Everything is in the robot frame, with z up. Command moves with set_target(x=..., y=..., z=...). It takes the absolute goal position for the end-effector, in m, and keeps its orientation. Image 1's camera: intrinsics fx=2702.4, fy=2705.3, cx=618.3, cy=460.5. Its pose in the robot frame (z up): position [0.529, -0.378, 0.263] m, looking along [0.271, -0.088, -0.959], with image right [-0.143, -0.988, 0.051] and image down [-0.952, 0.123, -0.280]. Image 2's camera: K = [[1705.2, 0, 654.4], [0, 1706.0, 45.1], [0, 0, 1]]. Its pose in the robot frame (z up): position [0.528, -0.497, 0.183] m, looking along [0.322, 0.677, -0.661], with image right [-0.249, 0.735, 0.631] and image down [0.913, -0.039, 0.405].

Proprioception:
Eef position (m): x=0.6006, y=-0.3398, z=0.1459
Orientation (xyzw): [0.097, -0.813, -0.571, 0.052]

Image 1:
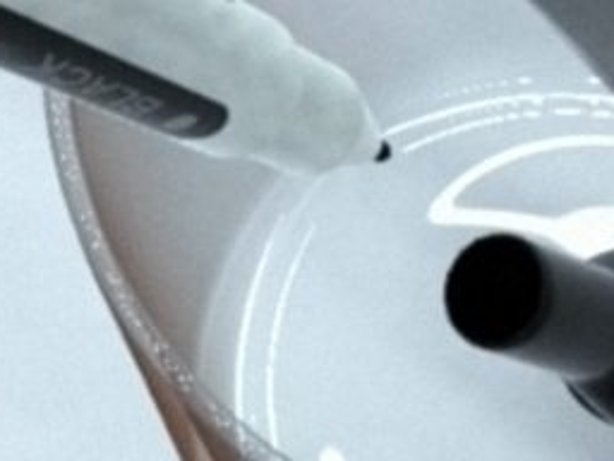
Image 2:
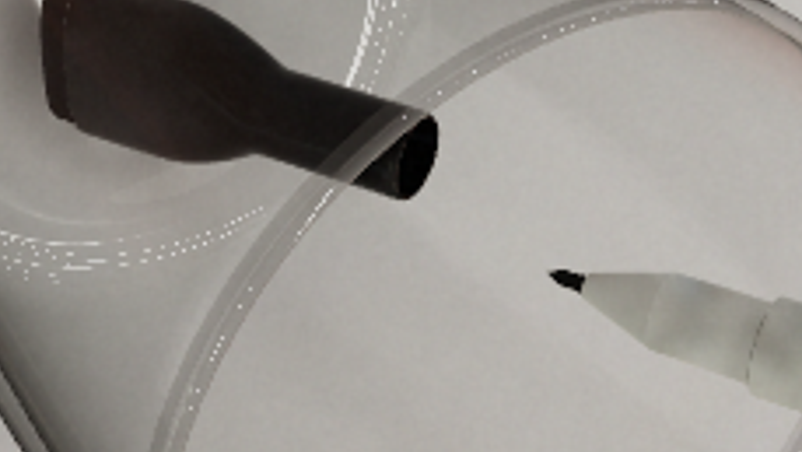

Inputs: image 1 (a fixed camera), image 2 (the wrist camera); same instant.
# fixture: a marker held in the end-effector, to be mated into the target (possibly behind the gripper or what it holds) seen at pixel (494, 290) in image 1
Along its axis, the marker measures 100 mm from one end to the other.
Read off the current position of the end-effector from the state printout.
x=0.6006, y=-0.3398, z=0.1459

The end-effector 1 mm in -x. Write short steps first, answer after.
Now at x=0.6006, y=-0.3398, z=0.1459
Move by x=-0.0010, y=0.0000, z=0.0000
x: 0.6006 - 0.0010 = 0.5996
y: -0.3398 + 0.0000 = -0.3398
z: 0.1459 + 0.0000 = 0.1459
Answer: set_target(x=0.5996, y=-0.3398, z=0.1459)

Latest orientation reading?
[0.097, -0.813, -0.571, 0.052]
